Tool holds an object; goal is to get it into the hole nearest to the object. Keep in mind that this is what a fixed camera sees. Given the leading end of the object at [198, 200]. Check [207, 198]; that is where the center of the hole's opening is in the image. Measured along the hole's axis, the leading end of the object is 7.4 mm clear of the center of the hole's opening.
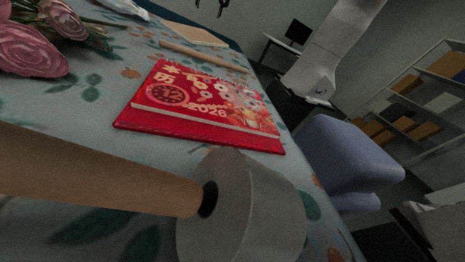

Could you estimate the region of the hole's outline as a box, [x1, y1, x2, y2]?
[197, 182, 217, 217]
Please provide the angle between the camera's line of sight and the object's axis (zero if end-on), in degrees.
59
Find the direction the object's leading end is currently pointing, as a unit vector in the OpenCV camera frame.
[0.70, 0.46, 0.54]
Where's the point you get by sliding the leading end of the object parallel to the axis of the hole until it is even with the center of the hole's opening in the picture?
[210, 202]
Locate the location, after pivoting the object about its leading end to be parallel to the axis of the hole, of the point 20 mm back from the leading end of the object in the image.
[155, 190]
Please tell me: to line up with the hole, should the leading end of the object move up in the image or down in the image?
Up
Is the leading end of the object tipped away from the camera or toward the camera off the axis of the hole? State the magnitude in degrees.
0 degrees
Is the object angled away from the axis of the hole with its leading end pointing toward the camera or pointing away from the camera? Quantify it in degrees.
0 degrees
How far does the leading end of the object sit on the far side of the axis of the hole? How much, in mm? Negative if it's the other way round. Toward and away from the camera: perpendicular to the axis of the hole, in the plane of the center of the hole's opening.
-4
